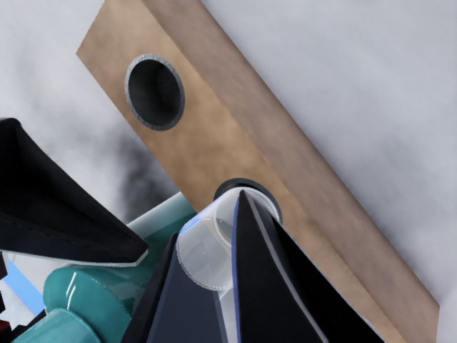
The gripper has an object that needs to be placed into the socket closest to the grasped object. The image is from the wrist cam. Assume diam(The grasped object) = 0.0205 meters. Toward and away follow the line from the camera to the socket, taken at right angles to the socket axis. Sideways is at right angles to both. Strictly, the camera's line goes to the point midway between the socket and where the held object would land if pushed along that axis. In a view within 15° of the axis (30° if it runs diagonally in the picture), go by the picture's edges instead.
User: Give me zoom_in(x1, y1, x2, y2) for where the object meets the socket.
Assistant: zoom_in(180, 100, 370, 290)
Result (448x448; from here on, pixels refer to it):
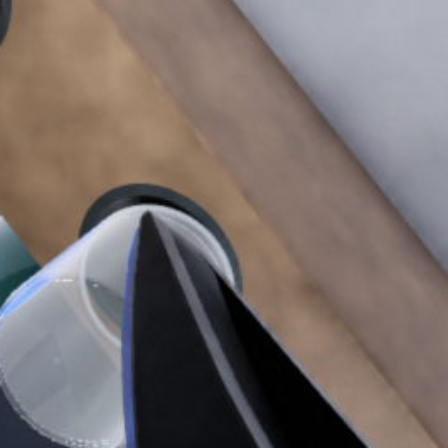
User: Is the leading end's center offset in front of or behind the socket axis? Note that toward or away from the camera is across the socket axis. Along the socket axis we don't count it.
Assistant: In front
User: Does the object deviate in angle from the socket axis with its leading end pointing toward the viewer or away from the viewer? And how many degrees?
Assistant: Away, 12°
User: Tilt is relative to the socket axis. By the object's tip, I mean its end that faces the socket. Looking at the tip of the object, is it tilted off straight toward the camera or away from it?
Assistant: Away
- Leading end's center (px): (155, 283)
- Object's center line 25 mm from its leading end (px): (73, 364)
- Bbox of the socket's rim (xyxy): [88, 195, 229, 340]
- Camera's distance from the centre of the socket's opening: 12.7 cm
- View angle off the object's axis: 28°
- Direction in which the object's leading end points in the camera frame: [0.37, -0.22, 0.90]
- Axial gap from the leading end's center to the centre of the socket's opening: 8.3 mm
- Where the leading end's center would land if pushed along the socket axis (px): (184, 256)
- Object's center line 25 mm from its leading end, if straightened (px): (44, 389)
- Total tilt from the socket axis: 12°
